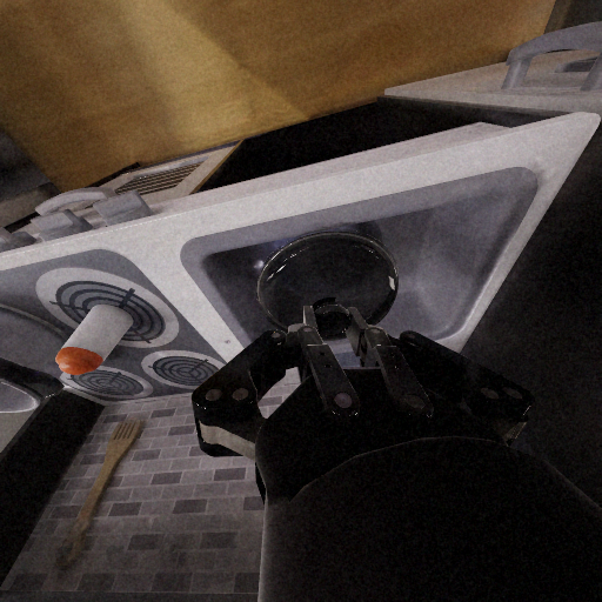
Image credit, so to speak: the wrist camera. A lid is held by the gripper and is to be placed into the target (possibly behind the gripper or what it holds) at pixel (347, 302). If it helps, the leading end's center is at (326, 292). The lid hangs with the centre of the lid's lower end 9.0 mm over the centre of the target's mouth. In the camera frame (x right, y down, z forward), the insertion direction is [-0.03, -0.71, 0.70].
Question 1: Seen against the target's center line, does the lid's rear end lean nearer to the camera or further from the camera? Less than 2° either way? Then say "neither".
neither
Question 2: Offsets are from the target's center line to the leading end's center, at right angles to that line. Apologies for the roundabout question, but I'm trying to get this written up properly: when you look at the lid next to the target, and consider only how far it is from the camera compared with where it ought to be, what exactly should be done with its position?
Move it farther from the camera
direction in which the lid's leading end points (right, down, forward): [-0.03, -0.71, 0.70]
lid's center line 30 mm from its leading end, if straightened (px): (330, 319)
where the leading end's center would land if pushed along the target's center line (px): (324, 285)
